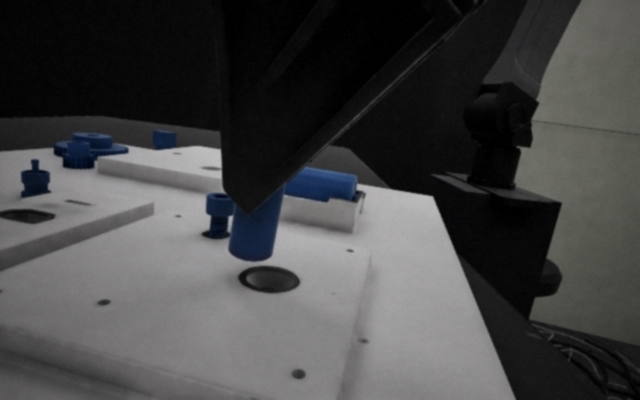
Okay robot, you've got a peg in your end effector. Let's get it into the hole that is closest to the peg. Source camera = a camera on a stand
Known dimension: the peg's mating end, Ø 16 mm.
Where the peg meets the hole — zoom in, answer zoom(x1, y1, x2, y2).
zoom(160, 170, 340, 350)
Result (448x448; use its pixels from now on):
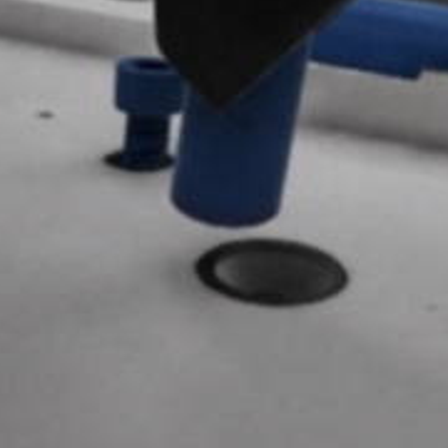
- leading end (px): (225, 203)
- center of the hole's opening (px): (273, 269)
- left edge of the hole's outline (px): (214, 265)
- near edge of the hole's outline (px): (272, 297)
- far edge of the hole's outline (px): (274, 245)
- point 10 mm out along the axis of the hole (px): (280, 206)
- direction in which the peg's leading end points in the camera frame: [-0.20, 0.94, 0.29]
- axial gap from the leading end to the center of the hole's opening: 9 mm
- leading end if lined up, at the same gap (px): (279, 211)
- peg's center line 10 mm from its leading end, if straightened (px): (231, 137)
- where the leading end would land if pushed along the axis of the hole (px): (219, 261)
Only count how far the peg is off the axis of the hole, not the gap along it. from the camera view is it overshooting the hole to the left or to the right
to the left
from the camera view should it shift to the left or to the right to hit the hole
to the right
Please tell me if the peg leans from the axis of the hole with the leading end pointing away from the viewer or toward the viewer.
away
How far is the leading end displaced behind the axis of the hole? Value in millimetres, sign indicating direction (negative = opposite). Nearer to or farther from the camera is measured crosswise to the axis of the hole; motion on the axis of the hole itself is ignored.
+2
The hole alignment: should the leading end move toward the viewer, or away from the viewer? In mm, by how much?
toward, 2 mm
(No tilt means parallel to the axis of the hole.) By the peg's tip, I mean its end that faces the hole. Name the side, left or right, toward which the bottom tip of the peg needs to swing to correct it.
right
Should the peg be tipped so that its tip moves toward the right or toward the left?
Its tip should move toward the right.
